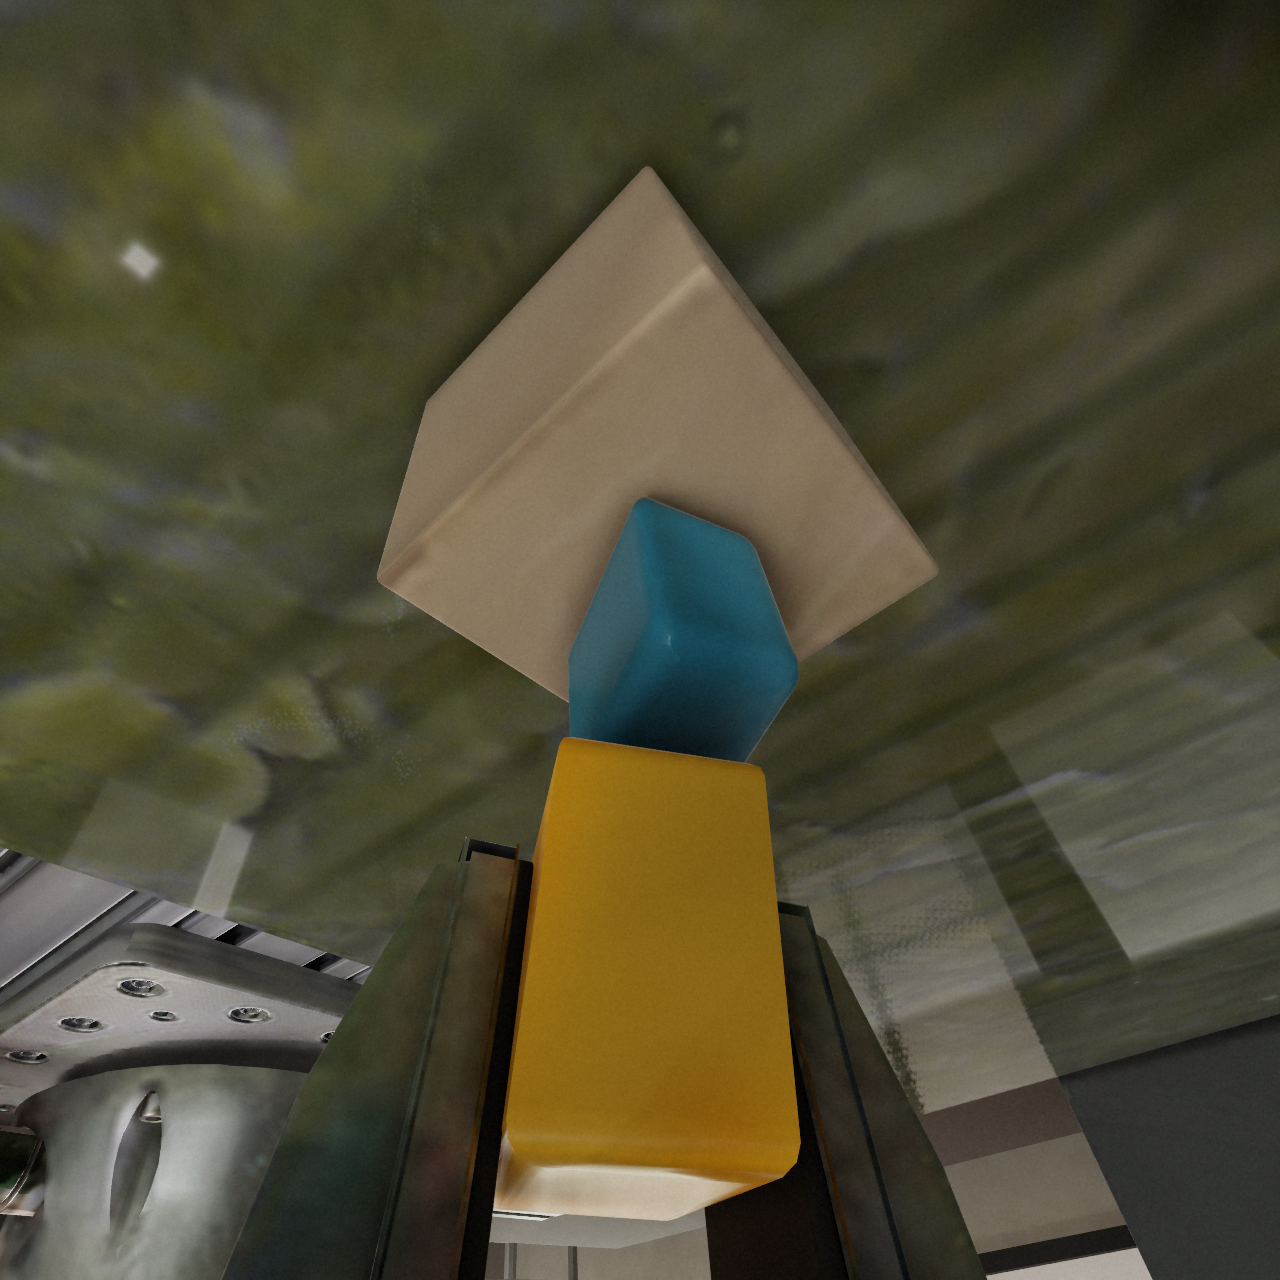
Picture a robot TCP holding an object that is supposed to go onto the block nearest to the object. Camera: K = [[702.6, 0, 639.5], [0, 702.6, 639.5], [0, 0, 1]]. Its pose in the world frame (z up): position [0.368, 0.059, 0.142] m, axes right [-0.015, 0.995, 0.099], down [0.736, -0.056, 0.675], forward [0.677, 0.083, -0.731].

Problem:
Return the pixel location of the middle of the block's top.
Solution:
[690, 741]

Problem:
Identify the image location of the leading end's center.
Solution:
[627, 828]

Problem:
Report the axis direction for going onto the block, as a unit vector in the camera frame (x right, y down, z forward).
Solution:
[-0.10, -0.67, 0.73]

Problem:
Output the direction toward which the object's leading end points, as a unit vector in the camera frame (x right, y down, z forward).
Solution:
[0.04, -0.72, 0.69]

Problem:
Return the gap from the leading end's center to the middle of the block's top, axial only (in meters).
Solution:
0.0109

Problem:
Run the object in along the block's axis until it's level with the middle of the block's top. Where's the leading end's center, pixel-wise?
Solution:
[619, 748]

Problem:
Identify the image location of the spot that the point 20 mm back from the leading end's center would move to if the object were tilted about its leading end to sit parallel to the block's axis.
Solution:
[647, 1028]

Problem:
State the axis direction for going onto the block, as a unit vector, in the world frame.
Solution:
[0.00, 0.00, -1.00]

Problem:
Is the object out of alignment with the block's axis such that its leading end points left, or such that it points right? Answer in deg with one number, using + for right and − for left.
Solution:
8

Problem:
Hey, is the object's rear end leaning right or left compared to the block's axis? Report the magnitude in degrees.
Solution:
8° left

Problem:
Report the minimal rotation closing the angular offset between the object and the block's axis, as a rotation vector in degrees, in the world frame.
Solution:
[-8, -4, 0]

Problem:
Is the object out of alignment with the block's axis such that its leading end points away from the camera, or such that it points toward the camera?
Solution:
toward

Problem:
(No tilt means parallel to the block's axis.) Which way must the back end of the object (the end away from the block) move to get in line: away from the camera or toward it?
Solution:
Toward it

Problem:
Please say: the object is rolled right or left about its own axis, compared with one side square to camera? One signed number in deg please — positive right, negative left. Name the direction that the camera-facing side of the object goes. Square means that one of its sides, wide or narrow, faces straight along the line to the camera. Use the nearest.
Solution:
8
